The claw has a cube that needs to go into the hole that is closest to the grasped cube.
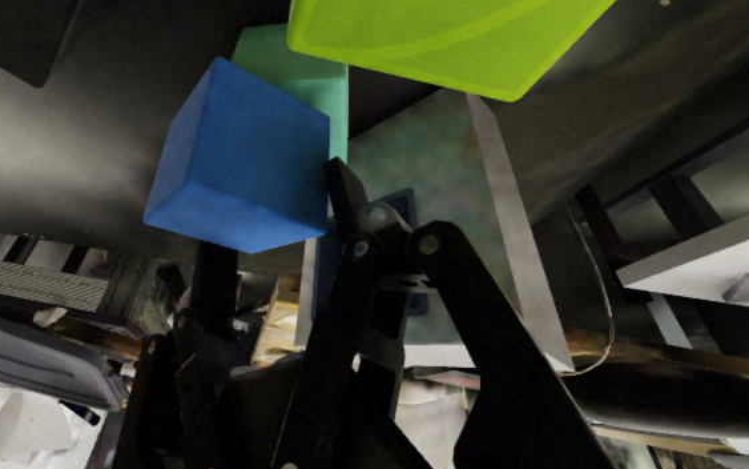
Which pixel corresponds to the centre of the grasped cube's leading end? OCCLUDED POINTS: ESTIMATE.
(289, 190)
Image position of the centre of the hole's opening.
(359, 257)
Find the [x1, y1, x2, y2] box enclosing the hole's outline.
[313, 192, 419, 317]
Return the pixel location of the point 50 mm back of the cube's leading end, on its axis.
(192, 152)
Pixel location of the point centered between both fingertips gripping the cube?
(273, 197)
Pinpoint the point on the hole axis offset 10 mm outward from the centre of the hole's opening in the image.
(347, 250)
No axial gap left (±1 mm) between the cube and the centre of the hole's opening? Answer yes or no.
No
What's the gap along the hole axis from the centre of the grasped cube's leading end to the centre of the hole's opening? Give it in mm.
60 mm
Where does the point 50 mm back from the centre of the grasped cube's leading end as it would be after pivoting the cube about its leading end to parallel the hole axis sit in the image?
(200, 135)
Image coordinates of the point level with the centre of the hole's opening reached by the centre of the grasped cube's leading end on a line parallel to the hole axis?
(369, 239)
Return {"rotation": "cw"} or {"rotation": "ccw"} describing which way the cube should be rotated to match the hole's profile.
{"rotation": "ccw"}
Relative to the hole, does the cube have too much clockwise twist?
Yes.
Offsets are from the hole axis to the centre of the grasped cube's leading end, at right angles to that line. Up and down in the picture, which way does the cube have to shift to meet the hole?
Down
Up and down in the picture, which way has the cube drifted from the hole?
Up
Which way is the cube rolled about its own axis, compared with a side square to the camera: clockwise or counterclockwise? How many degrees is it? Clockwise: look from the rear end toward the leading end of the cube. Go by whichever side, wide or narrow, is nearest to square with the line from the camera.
Counterclockwise, 28 deg
